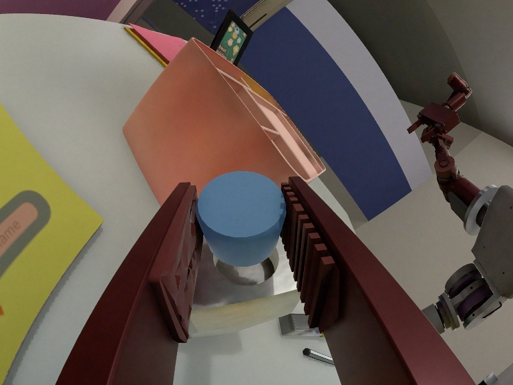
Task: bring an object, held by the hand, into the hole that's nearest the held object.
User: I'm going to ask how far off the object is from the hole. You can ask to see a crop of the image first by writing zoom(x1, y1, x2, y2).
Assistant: zoom(170, 170, 340, 340)
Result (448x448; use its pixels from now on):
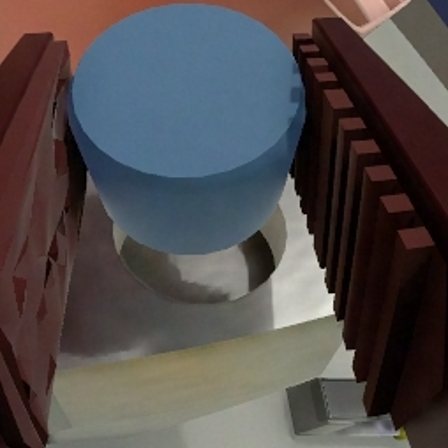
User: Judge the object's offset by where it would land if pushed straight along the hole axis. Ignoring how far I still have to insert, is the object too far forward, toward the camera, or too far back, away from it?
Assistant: It's too far forward.
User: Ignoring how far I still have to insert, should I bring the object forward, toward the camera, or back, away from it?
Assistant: I should bring it back.
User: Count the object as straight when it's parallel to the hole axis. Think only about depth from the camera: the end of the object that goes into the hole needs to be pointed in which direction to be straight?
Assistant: Toward the camera
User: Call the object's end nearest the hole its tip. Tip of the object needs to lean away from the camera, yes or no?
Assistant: No
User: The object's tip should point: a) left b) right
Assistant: a
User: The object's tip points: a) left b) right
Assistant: b
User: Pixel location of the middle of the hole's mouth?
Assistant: [200, 226]
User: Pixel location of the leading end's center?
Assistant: [190, 177]
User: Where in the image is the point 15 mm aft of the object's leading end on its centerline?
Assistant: [187, 112]
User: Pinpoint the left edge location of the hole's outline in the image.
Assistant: [113, 218]
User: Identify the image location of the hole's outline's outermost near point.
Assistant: [195, 304]
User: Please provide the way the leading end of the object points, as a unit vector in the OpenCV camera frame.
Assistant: [-0.02, 0.68, 0.73]
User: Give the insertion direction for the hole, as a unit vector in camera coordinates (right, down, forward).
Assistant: [-0.09, 0.76, 0.65]
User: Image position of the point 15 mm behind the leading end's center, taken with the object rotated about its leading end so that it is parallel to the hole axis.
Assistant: [196, 102]
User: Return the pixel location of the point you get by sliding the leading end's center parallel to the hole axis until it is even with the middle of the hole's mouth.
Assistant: [187, 233]
